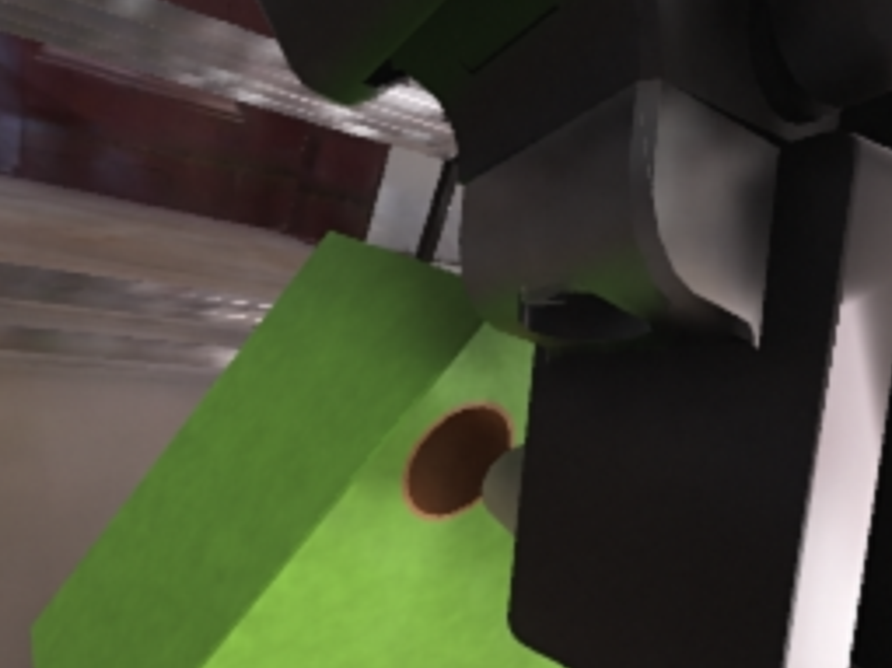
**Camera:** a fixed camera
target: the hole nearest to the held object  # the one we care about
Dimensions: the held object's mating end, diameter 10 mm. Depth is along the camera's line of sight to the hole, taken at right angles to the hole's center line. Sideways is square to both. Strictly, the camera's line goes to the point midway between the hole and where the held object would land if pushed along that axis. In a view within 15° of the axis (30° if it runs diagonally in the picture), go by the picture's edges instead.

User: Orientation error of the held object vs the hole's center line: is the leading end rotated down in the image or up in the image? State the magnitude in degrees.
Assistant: 5° up

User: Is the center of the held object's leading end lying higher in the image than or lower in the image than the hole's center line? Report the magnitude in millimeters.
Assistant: 2.5 mm higher

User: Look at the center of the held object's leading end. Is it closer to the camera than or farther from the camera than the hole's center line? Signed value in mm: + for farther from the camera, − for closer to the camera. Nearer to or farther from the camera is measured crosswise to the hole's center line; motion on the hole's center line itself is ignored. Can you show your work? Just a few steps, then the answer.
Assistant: Leading end at [517, 478], hole at [460, 463]
Gap along the axis ≈ 6.8 mm
Pushed straight in, it lands at [477, 450]
Its miss has a component of 5.3 px farther from the camera
Scale that way ≈ 5.26 px/mm
Offset = 5.3 / 5.26 = 1.0 mm
Answer: 1.0
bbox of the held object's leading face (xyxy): [478, 439, 556, 514]
